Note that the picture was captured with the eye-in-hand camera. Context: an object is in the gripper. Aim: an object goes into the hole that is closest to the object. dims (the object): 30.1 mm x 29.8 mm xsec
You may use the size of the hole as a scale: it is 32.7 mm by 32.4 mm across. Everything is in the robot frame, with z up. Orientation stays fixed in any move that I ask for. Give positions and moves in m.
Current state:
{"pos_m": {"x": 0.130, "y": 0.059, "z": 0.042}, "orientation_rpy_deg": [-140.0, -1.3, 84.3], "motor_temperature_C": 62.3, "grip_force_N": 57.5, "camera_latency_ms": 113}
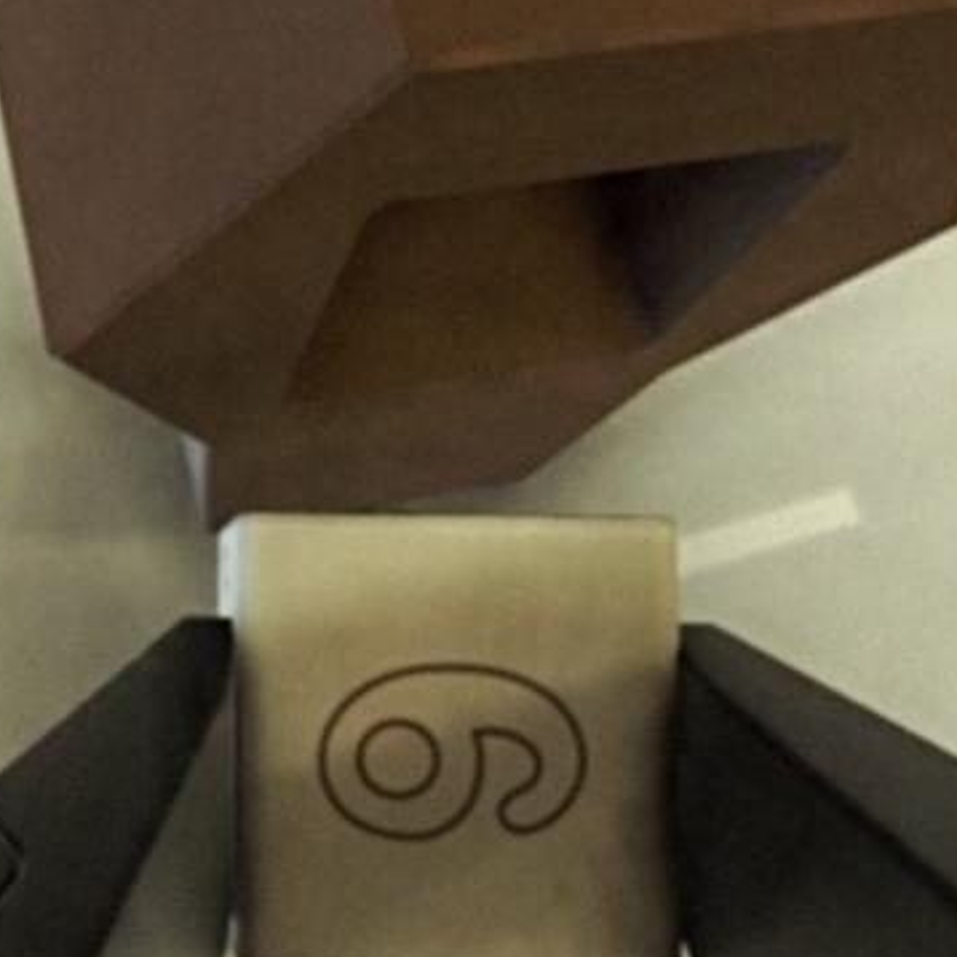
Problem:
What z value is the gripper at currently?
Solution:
0.042 m
